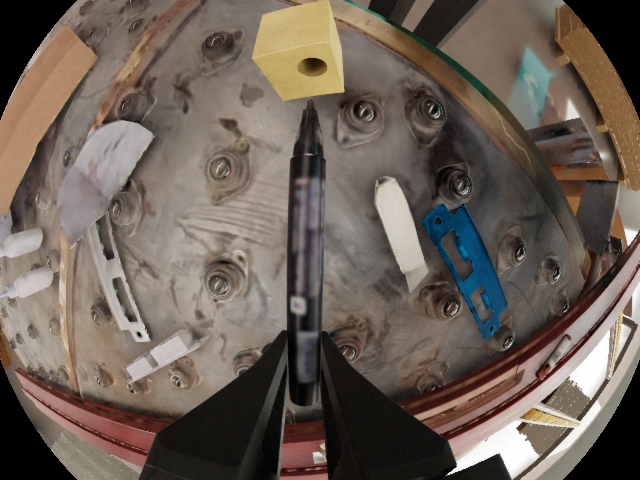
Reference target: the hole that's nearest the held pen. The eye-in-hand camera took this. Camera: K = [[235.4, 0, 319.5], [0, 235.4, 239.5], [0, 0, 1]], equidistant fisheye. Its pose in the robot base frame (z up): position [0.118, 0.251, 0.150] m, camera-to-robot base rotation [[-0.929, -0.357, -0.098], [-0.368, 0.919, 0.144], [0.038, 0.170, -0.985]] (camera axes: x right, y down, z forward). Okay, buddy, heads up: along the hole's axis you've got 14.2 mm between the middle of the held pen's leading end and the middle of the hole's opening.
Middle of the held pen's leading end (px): (310, 99)
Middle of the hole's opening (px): (312, 67)
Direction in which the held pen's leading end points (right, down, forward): [0.02, -1.00, -0.02]
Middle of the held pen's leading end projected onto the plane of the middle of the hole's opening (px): (311, 77)
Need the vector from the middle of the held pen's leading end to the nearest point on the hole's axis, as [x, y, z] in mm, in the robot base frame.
[0.1, -1.5, 7.2]
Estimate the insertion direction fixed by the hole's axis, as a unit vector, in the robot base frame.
[0.35, -0.92, -0.20]
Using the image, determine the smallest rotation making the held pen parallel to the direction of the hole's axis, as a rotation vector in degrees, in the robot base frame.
[3, 1, 1]
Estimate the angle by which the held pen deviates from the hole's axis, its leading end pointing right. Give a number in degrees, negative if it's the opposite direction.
1.1
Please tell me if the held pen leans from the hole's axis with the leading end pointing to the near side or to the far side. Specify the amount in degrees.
Near side, 2.9°
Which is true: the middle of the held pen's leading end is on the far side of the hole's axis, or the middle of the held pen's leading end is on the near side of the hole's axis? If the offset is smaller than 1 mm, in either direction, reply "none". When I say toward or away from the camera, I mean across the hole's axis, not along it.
Far side
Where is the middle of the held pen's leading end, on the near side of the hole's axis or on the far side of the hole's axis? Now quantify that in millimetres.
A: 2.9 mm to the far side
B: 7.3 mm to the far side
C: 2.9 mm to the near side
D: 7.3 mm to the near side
B
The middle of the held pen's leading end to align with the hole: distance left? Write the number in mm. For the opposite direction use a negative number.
-0.4
